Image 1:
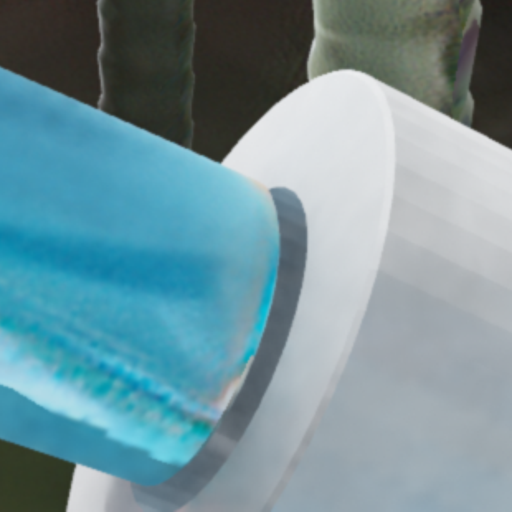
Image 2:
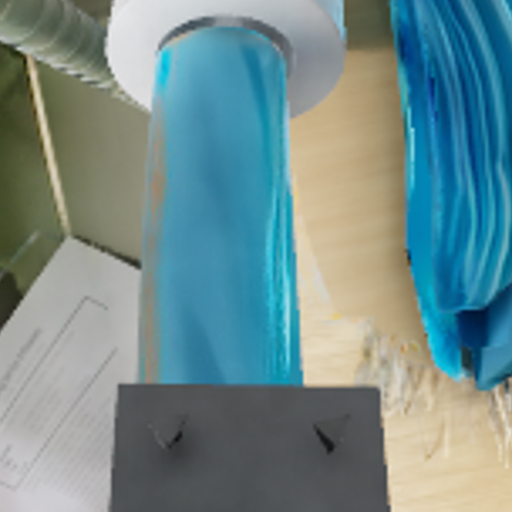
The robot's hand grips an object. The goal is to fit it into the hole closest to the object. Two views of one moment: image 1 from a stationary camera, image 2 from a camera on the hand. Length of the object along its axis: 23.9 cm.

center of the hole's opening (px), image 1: (215, 346)
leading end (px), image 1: (208, 330)
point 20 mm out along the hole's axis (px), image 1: (57, 277)
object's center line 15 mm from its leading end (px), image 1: (88, 286)
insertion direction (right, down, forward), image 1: [0.79, 0.44, 0.43]
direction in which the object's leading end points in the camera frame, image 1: [0.80, 0.39, 0.45]
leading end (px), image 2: (219, 63)
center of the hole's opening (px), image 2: (225, 60)
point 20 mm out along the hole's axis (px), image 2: (222, 112)
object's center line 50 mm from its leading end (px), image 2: (220, 209)
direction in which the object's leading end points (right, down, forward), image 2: [-0.01, -0.92, 0.39]
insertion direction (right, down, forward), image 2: [0.04, -0.91, 0.41]
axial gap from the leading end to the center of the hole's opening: 1.2 mm
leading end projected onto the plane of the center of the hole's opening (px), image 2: (219, 60)
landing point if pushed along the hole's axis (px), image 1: (217, 334)
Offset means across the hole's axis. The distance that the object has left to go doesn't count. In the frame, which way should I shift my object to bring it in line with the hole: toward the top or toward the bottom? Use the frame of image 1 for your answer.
bottom
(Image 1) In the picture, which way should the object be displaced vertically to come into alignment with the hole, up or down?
Down
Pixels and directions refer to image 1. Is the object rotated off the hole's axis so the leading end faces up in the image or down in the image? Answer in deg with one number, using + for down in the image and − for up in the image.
-3.2
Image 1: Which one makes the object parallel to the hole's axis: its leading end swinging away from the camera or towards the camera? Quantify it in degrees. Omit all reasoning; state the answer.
towards, 1.2°
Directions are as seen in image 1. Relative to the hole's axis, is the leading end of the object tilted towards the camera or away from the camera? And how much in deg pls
away, 1.2°
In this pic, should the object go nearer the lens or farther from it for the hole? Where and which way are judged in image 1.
Nearer
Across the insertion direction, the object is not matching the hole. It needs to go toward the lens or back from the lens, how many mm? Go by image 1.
Toward the lens, 1.1 mm.
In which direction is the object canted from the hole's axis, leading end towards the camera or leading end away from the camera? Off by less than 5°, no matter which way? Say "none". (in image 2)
none
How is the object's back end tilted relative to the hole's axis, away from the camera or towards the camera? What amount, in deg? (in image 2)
away, 1.2°
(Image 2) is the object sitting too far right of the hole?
no
